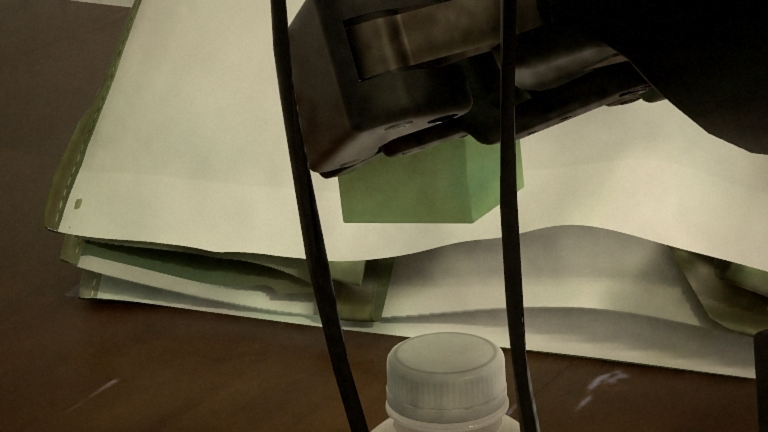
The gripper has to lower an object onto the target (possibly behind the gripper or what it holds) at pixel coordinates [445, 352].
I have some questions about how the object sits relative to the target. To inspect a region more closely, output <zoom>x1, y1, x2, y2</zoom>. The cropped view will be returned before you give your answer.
<zoom>270, 40, 610, 380</zoom>
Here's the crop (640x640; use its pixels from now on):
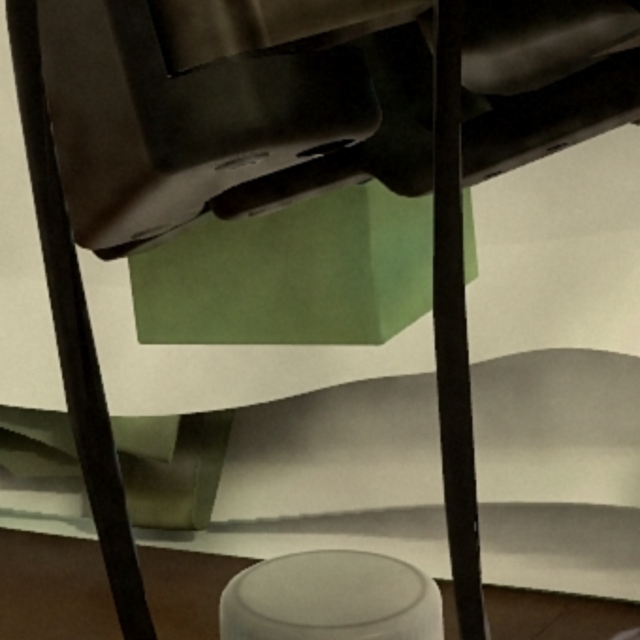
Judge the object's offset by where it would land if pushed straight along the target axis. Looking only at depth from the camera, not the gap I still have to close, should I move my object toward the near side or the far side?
Toward the far side.
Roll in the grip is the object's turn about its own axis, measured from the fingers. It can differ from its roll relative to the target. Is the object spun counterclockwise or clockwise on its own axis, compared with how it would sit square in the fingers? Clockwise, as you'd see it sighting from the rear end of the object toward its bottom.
Counterclockwise
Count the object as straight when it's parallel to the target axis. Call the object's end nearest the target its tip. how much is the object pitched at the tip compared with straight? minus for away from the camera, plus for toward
+6°
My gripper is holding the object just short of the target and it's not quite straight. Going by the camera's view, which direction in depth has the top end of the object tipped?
Away from the camera
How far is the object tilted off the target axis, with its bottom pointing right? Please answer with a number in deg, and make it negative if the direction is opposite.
4
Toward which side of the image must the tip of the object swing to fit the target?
Left
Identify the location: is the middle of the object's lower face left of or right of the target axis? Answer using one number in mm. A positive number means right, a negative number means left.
-1.3
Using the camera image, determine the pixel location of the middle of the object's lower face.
(311, 310)
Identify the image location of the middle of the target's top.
(330, 588)
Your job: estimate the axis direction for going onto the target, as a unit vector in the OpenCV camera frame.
[0.04, 0.94, 0.34]
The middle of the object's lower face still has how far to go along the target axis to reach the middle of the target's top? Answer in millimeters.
37.4 mm
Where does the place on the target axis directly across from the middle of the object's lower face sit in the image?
(321, 305)
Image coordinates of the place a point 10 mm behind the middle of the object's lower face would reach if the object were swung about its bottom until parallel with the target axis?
(308, 232)
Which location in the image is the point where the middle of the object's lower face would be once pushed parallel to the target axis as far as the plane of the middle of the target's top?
(319, 593)
